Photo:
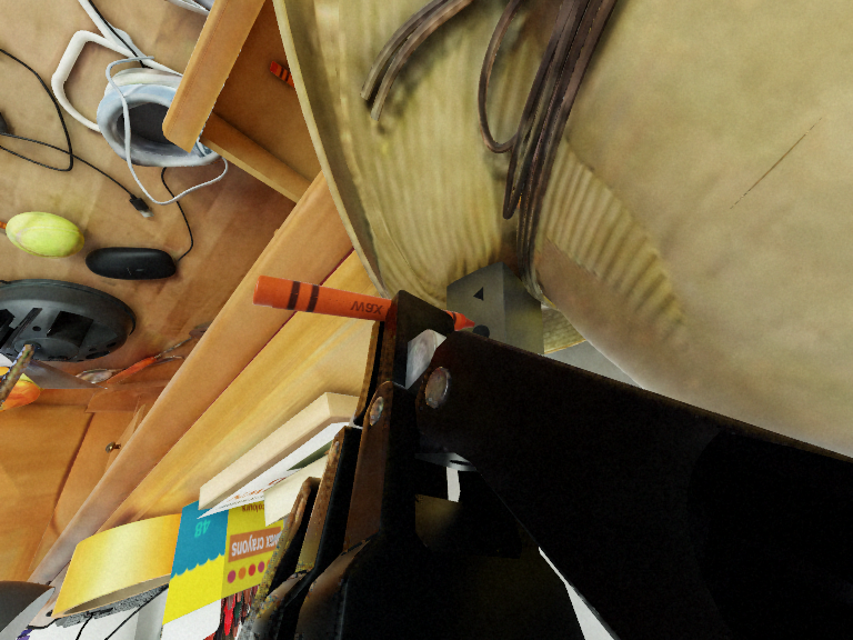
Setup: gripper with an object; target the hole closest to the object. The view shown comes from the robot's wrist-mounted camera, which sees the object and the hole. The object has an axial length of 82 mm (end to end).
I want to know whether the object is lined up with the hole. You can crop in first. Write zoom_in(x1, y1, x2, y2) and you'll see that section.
zoom_in(420, 250, 540, 370)
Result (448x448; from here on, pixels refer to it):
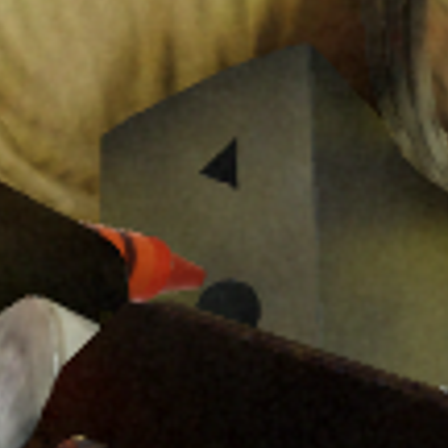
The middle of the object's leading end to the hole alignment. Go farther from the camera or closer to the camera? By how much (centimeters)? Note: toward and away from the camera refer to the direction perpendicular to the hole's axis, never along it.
Farther, 0.1 cm
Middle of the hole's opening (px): [226, 312]
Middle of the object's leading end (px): [199, 277]
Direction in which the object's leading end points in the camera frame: [0.74, 0.11, 0.67]
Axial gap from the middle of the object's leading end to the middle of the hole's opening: 0.7 cm
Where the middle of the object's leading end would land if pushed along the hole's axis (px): [236, 287]
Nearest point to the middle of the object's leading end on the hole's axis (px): [188, 304]
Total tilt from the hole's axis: 3°
